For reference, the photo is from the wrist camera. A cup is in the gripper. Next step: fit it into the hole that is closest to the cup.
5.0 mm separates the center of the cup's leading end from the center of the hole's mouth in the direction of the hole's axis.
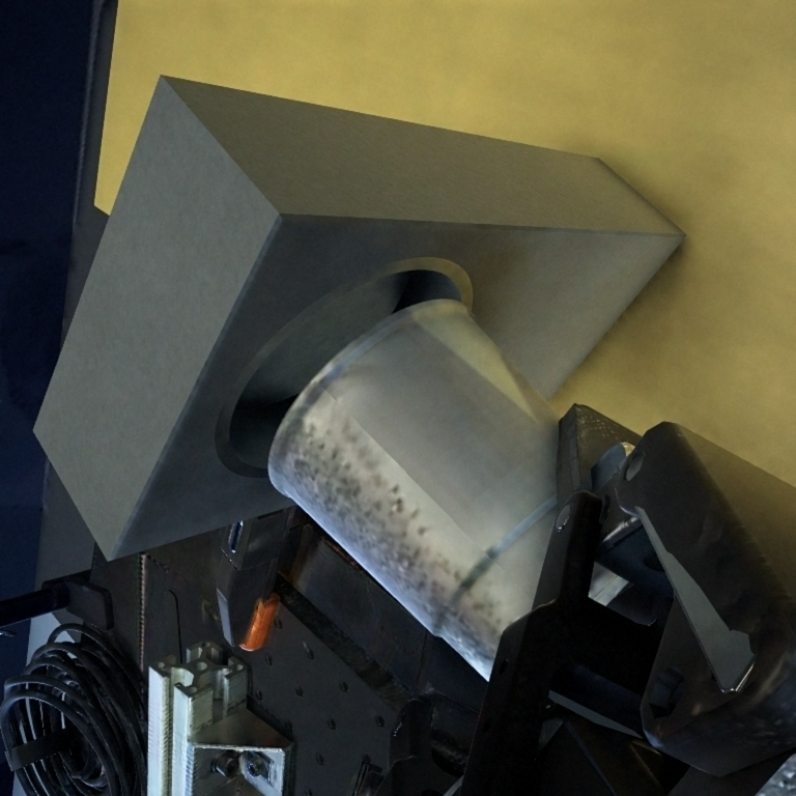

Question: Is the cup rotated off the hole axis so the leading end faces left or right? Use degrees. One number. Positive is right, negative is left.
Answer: -4
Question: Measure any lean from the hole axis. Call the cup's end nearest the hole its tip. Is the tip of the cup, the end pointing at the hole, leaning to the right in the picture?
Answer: No
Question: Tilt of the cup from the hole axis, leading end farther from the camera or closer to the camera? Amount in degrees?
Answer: 0°
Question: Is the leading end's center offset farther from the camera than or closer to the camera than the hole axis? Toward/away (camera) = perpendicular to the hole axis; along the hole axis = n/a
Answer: Farther
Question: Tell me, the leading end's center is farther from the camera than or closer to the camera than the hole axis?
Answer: Farther
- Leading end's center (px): (375, 400)
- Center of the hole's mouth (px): (352, 375)
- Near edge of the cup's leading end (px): (335, 351)
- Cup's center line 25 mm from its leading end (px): (441, 469)
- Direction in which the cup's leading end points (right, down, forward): [-0.64, -0.66, 0.39]
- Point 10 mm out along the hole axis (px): (376, 405)
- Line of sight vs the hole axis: 64°
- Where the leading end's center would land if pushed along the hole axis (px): (363, 386)
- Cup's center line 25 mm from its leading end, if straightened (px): (435, 474)
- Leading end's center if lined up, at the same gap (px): (364, 390)
